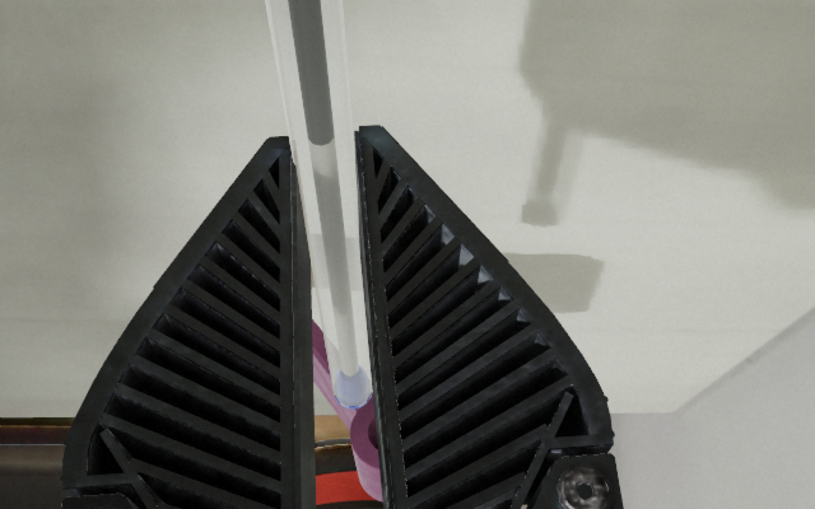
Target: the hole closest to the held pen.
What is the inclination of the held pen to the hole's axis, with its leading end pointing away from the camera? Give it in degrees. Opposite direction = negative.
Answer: -1
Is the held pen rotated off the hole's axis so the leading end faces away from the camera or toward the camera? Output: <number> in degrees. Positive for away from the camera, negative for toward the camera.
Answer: -1
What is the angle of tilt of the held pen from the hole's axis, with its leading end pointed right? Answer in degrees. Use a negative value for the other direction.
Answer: -1
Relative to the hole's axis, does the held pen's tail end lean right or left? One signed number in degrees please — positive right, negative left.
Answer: 1
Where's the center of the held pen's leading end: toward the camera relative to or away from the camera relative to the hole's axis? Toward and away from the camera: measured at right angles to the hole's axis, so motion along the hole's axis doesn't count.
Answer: Away
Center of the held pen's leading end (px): (353, 392)
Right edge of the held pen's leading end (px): (372, 389)
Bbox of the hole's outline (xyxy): [367, 412, 409, 451]
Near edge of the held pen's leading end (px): (355, 410)
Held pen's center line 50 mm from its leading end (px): (338, 276)
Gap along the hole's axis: 18.7 mm
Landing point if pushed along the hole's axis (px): (358, 422)
